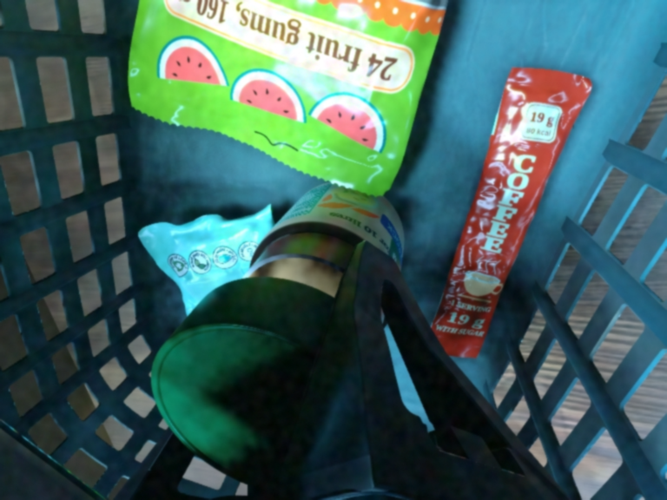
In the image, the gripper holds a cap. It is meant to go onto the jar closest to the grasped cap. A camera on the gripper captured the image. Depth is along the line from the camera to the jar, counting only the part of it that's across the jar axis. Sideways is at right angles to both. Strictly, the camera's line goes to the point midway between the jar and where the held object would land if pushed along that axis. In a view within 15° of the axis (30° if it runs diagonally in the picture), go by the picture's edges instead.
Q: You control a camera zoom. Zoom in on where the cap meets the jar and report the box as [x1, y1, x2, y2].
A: [150, 130, 460, 440]
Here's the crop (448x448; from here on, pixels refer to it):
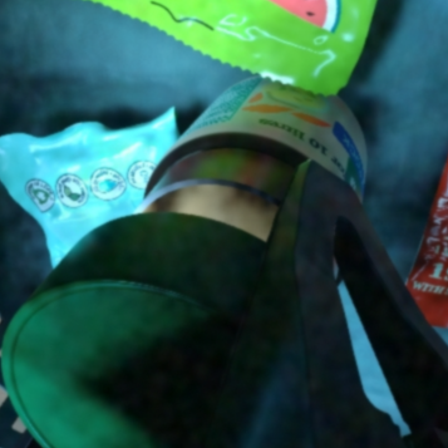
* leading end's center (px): (195, 342)
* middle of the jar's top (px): (224, 275)
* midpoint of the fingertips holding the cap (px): (217, 249)
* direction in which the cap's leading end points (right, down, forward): [0.24, -0.46, 0.86]
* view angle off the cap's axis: 49 degrees
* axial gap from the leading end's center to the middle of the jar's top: 30.1 mm
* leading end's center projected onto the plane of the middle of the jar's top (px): (233, 262)
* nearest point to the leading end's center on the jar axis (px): (185, 356)

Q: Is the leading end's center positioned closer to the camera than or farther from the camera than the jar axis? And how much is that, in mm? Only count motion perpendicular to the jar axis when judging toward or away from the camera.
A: closer, 5.5 mm

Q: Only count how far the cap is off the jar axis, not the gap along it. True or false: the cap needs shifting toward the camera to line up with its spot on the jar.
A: False

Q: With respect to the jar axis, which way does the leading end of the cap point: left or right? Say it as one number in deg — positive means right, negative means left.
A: 0

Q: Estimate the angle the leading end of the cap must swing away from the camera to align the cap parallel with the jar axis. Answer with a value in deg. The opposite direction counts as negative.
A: 1
